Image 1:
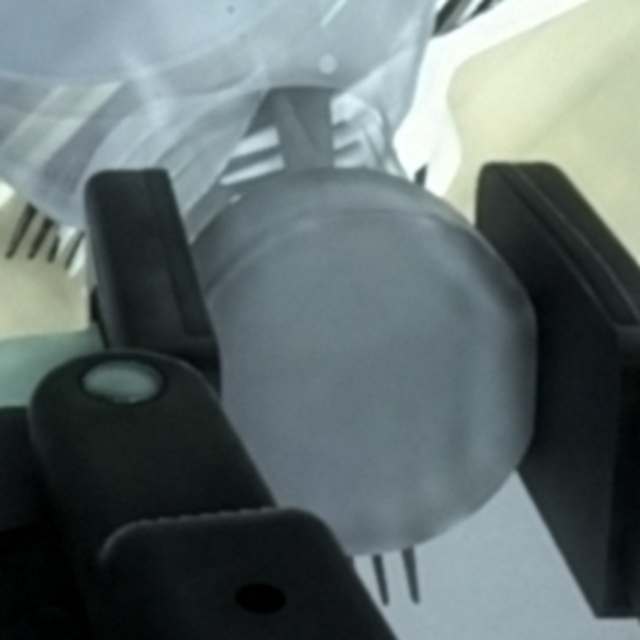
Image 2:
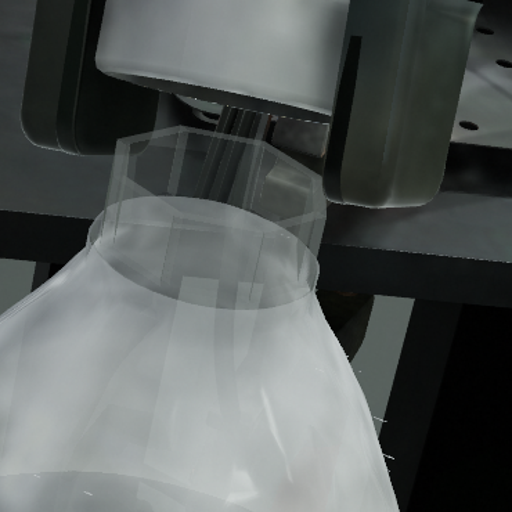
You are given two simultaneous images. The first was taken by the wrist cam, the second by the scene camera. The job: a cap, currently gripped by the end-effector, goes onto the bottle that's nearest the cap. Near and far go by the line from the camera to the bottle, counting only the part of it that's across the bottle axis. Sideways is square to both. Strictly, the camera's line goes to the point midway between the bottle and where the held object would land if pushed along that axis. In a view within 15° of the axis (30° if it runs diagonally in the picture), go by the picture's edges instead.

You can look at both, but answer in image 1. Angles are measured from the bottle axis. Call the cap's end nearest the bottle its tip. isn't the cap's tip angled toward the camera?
no
